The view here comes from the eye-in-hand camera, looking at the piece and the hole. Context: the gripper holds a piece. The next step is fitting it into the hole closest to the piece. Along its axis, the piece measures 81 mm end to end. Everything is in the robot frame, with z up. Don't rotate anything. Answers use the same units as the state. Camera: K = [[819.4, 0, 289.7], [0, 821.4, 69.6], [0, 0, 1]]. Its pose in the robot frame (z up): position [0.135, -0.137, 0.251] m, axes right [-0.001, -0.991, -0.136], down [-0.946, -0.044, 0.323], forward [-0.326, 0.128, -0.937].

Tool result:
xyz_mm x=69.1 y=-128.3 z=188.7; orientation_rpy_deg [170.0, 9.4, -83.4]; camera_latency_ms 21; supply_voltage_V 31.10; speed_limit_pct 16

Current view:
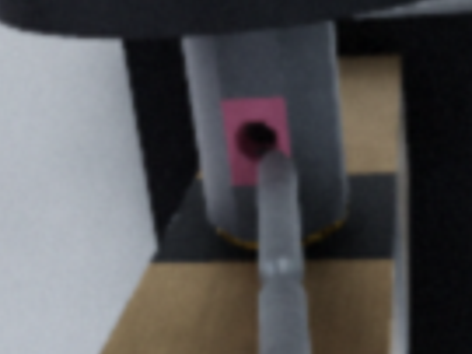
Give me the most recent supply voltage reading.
31.10 V
